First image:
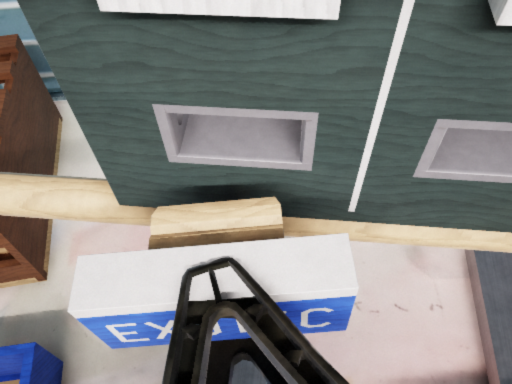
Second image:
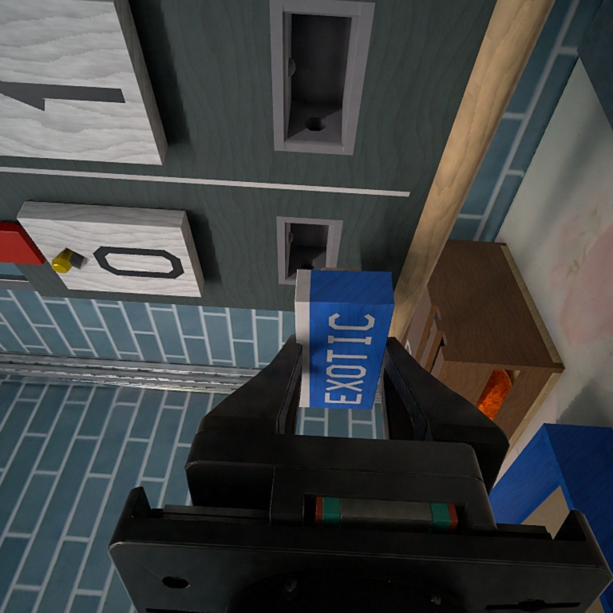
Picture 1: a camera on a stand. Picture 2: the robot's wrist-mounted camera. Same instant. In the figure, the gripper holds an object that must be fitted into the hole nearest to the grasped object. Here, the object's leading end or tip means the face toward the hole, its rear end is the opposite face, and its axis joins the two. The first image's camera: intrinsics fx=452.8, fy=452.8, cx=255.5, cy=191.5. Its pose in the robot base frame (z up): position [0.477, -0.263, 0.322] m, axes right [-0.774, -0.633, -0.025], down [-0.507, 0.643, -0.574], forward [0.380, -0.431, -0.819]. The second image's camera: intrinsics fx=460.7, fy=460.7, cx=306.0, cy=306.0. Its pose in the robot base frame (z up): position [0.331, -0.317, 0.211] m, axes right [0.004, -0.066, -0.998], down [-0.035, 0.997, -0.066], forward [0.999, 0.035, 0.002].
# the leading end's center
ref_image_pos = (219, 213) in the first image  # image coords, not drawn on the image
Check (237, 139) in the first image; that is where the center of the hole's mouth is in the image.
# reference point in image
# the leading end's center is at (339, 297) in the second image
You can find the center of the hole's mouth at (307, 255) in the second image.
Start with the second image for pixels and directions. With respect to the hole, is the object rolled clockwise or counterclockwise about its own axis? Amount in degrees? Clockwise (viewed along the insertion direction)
3° counterclockwise
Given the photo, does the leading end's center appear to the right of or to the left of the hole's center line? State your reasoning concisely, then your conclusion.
Leading end at (339, 297), hole at (307, 255)
Gap along the axis ≈ 19.3 mm
Pushed straight in, it lands at (339, 262)
Its miss has a component of 32.1 px right
Scale that way ≈ 2.13 px/mm
Offset = 32.1 / 2.13 = 15.1 mm
Final answer: Right
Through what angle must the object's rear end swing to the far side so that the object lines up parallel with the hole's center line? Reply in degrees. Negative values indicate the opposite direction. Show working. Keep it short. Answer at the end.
Leading end at (339, 297)
30 mm back along its center line: (339, 351)
If it were straight, that would be at (338, 357)
The difference has a component of 5.0 px to the near side
At about 1.06 px/mm, that's 5.0 / 1.06 = 4.7 mm
Its rear end leans asin(4.7 / 30) = 9° that way, so its leading end points to the far side
Final answer: 9
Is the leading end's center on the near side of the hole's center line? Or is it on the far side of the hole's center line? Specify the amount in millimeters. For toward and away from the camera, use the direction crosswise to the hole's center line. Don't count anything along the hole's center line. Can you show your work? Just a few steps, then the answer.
The second image: leading end at (339, 297), hole at (307, 255)
The first image: leading end at (219, 213), hole at (237, 139)
Let g be the gap along the axis, d the offset away from the second image's camera, and s the offset to the right in the second image
s ≈ 15.0 mm
In the second image it looks 17.9 mm out along the axis: 0.79 g + 0.61 d - 0.03 s = 17.9
In the first image it looks -1.8 mm across the axis (right is positive): -0.98 d + 0.21 s = -1.8
Solving: g = 19.3 mm, d = 5.1 mm
Final answer: 5.1 mm to the far side
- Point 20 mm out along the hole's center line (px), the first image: (228, 190)
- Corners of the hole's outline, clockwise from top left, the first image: (167, 113), (304, 121), (300, 162), (178, 155)
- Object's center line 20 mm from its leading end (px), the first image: (220, 270)
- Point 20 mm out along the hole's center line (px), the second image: (305, 291)
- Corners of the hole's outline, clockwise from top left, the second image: (285, 223), (333, 226), (326, 282), (286, 279)
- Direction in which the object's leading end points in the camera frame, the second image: [0.04, -0.76, 0.65]
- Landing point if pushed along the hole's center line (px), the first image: (227, 167)
